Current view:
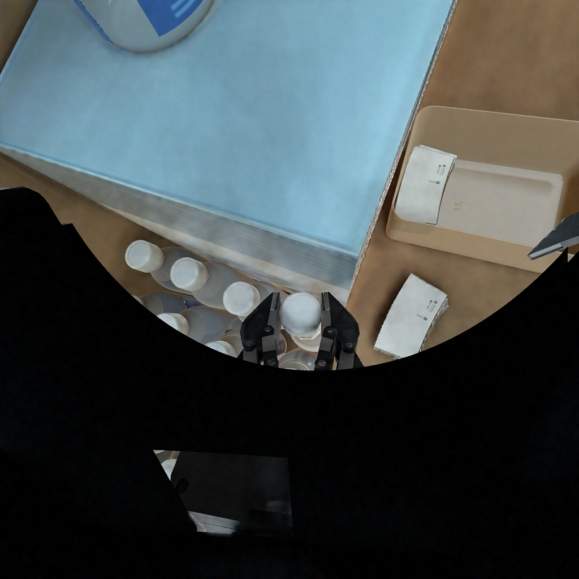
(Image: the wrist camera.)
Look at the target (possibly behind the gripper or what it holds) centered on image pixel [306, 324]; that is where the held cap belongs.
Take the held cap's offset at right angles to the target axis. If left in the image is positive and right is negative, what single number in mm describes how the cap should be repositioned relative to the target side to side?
-1.9 mm
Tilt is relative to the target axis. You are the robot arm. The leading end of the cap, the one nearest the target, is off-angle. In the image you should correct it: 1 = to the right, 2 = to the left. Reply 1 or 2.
1
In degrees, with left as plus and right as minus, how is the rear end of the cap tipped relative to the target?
-7°
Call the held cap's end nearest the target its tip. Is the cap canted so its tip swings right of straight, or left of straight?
Left
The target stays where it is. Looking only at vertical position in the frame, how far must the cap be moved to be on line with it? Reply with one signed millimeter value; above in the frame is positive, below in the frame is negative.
-6.1 mm
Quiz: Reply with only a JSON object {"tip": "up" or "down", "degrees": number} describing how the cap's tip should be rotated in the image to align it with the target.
{"tip": "up", "degrees": 9}
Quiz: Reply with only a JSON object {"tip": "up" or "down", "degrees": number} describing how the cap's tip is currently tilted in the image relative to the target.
{"tip": "down", "degrees": 9}
